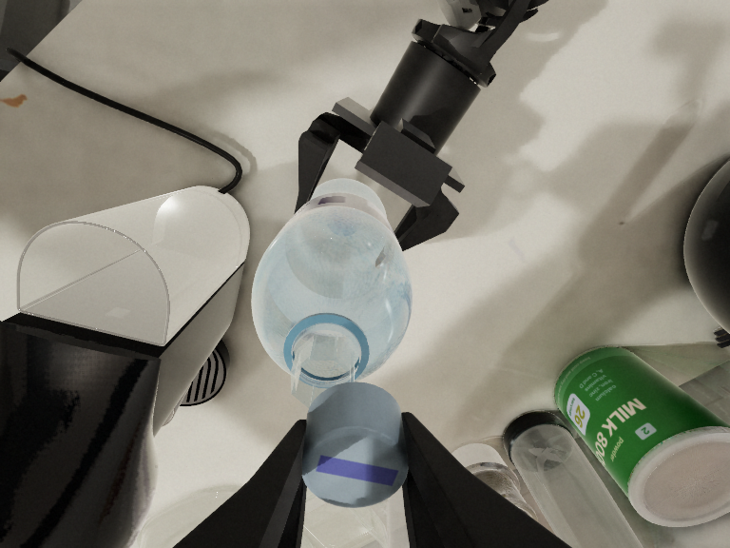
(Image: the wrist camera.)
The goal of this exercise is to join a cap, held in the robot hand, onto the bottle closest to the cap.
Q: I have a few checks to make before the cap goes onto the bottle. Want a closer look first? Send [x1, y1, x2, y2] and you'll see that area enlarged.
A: [280, 300, 490, 510]
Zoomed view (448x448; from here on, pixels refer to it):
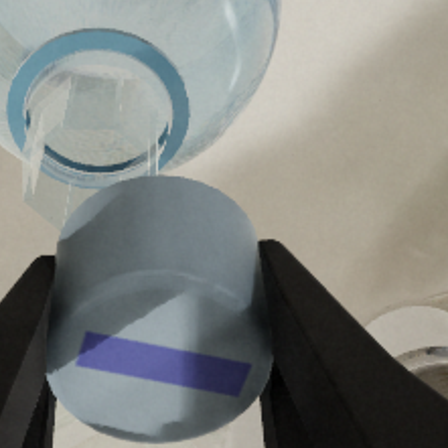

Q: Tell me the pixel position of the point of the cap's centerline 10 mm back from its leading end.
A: [158, 317]

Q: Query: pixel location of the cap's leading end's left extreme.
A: [55, 256]

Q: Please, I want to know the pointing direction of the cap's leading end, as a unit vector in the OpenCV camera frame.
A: [-0.04, -0.35, 0.93]

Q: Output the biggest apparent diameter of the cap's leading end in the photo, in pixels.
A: 204 px

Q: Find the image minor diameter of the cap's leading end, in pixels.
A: 160 px

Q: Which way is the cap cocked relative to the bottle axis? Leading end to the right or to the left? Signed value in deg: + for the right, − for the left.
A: 0

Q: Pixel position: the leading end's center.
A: [158, 259]

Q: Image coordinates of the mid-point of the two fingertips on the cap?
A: [157, 285]

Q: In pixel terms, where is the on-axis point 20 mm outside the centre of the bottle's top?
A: [77, 274]

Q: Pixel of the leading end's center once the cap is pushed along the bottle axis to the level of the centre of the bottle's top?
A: [157, 190]

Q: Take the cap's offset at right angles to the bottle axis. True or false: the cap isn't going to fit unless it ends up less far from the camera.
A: True

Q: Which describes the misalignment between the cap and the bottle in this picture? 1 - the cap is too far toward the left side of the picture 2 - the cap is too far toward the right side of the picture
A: 2

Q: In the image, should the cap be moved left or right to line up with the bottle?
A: Left

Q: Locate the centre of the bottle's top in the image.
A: [90, 179]

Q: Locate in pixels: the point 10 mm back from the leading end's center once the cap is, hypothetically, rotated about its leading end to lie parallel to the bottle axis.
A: [158, 316]
